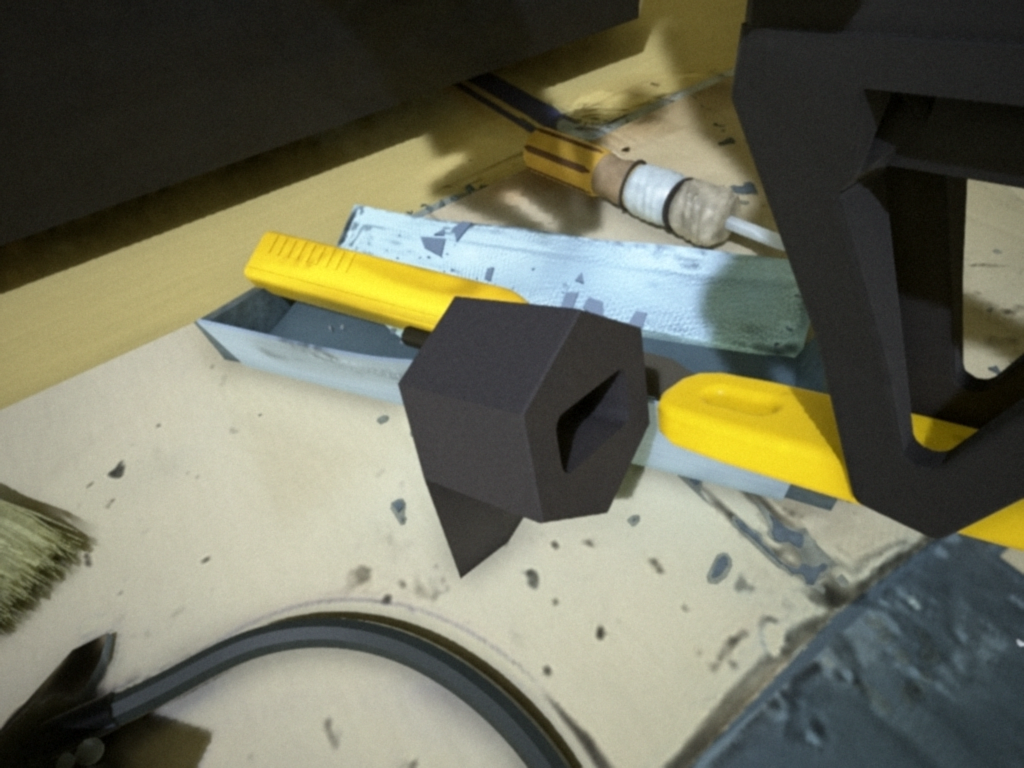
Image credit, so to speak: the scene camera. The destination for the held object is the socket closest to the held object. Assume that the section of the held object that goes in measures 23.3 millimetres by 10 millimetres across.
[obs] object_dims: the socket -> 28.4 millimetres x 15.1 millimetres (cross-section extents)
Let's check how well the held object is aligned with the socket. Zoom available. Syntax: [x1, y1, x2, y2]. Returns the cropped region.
[370, 238, 900, 768]
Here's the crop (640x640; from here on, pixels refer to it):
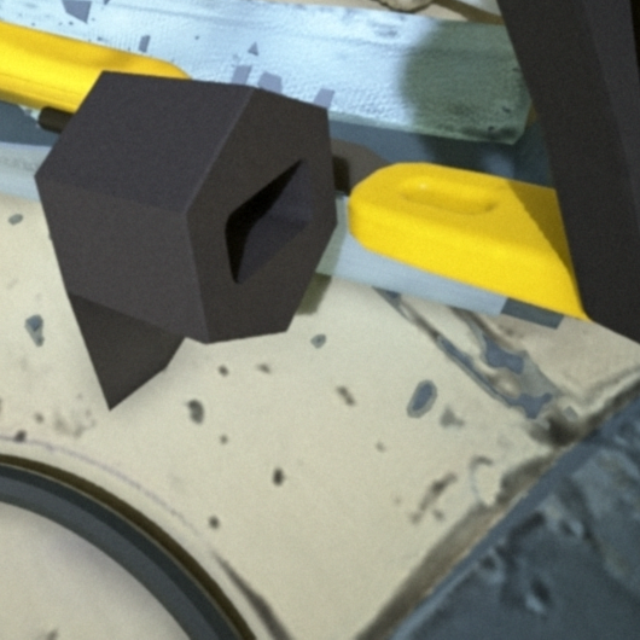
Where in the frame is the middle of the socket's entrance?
(272, 219)
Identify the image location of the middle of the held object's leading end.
(364, 196)
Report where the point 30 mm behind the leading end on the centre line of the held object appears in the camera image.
(514, 236)
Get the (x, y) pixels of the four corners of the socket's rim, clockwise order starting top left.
(222, 219), (307, 153), (314, 219), (234, 291)
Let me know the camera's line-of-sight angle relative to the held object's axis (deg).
59 deg
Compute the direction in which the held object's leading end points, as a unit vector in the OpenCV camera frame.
[-0.68, -0.21, 0.71]
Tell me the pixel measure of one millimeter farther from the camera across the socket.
2.8
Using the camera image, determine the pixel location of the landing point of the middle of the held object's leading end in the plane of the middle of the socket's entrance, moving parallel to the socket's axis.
(322, 188)
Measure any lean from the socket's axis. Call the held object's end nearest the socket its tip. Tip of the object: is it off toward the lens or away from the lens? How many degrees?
Away from the lens, 5°
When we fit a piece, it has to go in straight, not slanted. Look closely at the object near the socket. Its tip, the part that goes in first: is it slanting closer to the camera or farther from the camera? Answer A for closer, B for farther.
B
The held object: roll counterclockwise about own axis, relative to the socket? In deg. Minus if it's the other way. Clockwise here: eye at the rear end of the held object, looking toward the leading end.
0
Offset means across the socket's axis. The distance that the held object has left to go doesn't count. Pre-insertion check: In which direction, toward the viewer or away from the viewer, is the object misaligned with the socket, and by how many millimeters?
Away from the viewer, 16.5 mm
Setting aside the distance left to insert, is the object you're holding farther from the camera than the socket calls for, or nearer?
Farther
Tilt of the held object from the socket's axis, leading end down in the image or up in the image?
up
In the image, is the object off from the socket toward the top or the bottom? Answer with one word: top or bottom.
top
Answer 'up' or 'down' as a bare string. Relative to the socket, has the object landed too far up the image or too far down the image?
up
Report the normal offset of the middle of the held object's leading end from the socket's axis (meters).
0.0184 m
